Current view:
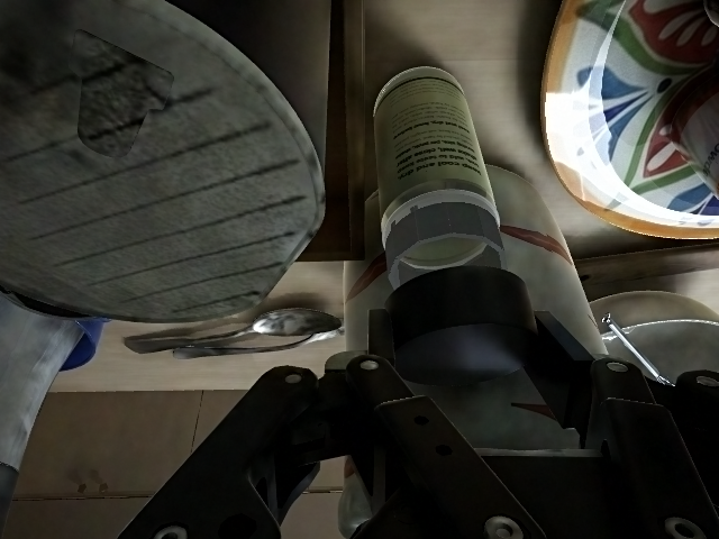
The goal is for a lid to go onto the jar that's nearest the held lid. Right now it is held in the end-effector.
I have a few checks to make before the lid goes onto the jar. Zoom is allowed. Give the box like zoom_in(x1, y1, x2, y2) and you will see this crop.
zoom_in(350, 160, 590, 400)
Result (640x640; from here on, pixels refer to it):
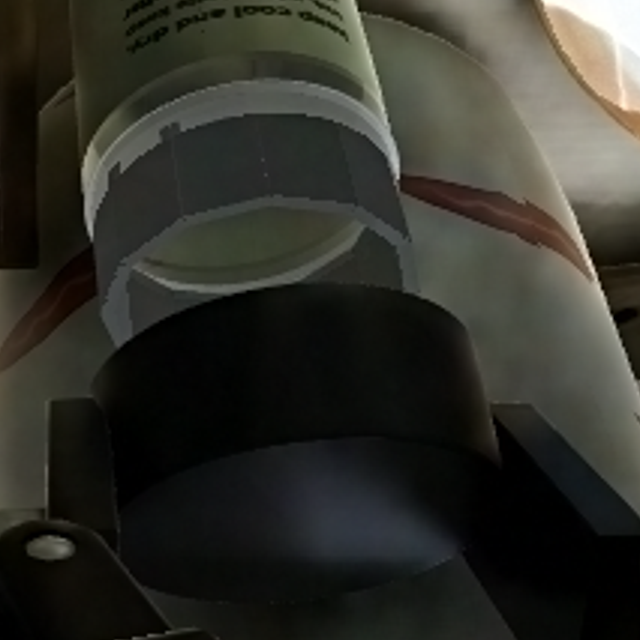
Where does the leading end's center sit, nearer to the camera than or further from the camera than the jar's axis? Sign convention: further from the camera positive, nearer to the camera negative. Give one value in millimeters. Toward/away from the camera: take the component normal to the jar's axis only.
-2.5
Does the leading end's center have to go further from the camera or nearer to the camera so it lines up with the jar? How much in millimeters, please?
Further, 2.5 mm
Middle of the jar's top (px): (260, 304)
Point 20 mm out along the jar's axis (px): (282, 425)
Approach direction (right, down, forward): [-0.02, -0.78, 0.63]
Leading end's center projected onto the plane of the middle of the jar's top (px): (259, 293)
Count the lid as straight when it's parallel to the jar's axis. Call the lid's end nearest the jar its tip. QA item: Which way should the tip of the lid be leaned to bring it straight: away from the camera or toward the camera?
The tip should be leaned 4° away from the camera.
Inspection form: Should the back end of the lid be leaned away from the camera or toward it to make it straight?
The back end should be leaned 4° toward the camera.
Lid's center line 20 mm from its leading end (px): (301, 532)
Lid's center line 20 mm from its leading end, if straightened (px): (301, 527)
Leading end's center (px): (276, 389)
